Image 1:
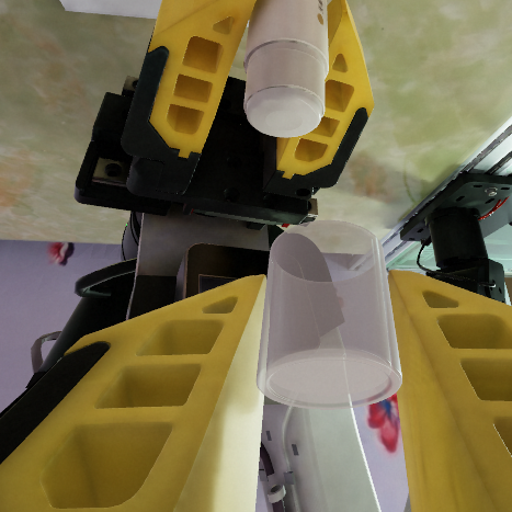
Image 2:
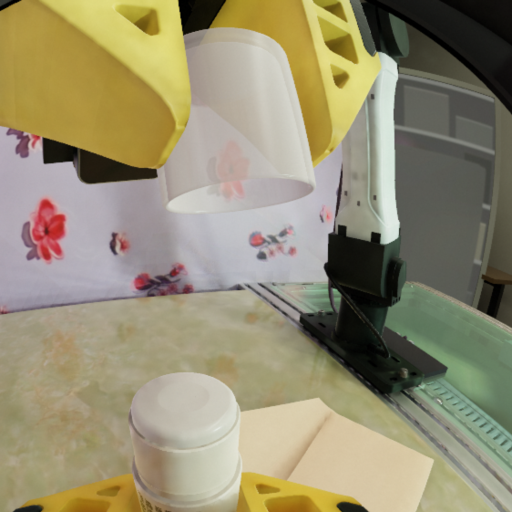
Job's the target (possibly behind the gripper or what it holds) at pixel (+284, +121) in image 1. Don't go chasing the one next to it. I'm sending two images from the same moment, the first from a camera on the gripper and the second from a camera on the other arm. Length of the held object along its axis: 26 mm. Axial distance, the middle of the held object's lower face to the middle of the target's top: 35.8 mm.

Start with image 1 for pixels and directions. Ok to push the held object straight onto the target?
No. Tilt the held object's rear end 16° to the far side, pivoting on its leading end. Shift the held object 10.1 mm left. Then slide it straight on.
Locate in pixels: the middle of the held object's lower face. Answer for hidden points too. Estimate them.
[326, 254]
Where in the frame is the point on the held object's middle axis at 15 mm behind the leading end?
[327, 321]
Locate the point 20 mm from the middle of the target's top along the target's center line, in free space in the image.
[283, 188]
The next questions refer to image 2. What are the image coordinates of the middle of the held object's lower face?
[239, 198]
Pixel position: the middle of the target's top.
[184, 395]
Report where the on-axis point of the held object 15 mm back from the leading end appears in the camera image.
[225, 119]
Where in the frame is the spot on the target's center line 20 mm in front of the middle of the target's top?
[182, 295]
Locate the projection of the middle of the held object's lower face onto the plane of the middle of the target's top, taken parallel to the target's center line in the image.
[230, 384]
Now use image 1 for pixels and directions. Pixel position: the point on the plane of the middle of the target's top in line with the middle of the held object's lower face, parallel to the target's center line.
[321, 121]
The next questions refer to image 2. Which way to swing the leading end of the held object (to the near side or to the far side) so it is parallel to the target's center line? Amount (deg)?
14° to the far side
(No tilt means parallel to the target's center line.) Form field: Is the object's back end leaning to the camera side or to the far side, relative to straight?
The back end leans 14° to the far side.
